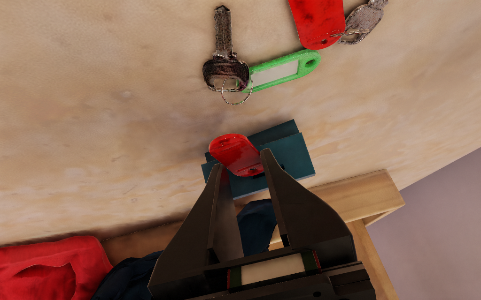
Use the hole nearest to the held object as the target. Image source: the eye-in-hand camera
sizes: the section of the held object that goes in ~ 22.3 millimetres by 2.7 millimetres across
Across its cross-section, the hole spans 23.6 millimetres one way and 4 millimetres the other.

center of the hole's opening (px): (267, 171)
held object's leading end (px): (256, 173)
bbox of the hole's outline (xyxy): [249, 163, 284, 179]
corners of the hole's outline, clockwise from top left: (249, 174), (283, 163), (284, 169), (251, 179)
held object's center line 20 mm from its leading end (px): (243, 160)
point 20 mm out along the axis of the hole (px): (263, 168)
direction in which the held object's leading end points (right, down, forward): [0.42, 0.43, 0.80]
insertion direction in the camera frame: [0.21, 0.18, 0.96]
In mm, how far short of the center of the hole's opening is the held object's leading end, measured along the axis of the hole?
Can't tell exactly from nearly end-on: probably 0 to 16 mm. A side view would help.
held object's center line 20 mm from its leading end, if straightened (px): (250, 169)
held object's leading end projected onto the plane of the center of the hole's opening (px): (258, 174)
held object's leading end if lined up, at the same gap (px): (265, 170)
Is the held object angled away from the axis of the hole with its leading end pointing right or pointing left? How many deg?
13.3 deg right
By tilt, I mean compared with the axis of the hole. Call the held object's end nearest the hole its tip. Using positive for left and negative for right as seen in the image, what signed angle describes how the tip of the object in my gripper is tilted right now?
-13.3°
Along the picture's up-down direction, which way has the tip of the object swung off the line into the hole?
Downward
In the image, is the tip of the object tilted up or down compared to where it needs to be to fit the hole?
down
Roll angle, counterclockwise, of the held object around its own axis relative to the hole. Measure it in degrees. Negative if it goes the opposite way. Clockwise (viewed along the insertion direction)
-0.3
